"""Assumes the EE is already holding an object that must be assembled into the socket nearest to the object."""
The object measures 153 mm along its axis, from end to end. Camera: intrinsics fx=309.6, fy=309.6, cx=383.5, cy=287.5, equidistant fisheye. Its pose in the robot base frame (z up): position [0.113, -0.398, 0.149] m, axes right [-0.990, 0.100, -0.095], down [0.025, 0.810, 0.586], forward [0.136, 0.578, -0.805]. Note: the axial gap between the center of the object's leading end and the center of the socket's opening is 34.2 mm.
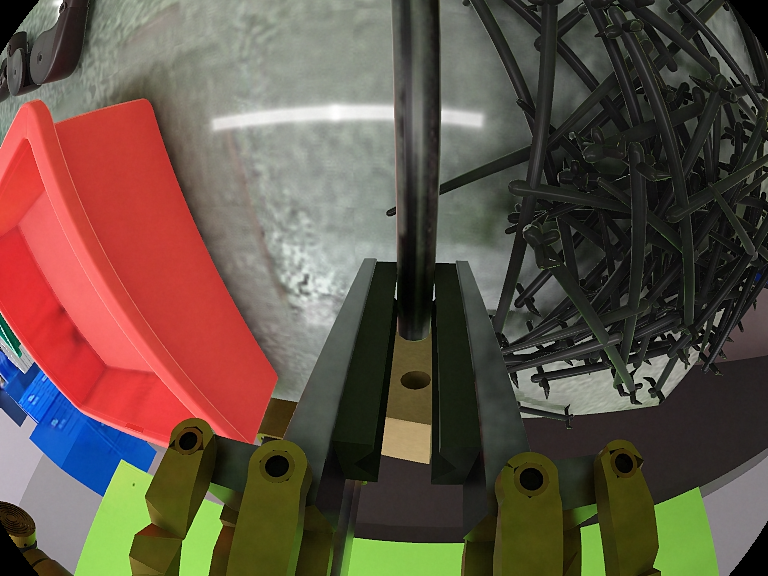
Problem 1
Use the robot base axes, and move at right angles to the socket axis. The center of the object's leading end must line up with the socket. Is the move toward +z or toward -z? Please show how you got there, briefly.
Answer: Move to the right ≈ 0.0 mm, along [-1.00, 0.00, -0.06]
Move away from the viewer ≈ 3.7 mm, along [0.06, 0.00, -1.00]
z: 0.0 × -0.06 + 3.7 × -1.0 = -3.7 mm
Final answer: -z
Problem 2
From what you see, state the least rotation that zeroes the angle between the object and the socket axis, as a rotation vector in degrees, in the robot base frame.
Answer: [0, 0, 4]
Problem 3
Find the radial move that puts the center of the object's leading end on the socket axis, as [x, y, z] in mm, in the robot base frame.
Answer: [0.3, 0.0, -3.7]
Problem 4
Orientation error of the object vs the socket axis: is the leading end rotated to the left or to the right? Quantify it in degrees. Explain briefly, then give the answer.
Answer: Leading end at (413, 334)
50 mm back along its center line: (417, 212)
If it were straight, that would be at (405, 213)
The difference has a component of 11.6 px to the right
At about 3.34 px/mm, that's 11.6 / 3.34 = 3.5 mm
Its tail end leans asin(3.5 / 50) = 4° that way, so its leading end points to the left
Final answer: left, 4 degrees
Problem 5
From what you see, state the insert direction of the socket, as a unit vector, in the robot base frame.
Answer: [0.00, 1.00, 0.00]
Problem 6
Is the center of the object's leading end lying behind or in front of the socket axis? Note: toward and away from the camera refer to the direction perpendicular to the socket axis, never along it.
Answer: in front
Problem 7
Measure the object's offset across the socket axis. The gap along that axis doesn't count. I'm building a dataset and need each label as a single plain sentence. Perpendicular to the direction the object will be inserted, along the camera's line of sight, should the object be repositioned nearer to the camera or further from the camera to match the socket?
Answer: It should be repositioned further from the camera.
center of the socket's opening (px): (415, 379)
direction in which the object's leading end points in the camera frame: [0.03, 0.81, 0.58]
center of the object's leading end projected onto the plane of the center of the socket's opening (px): (416, 386)
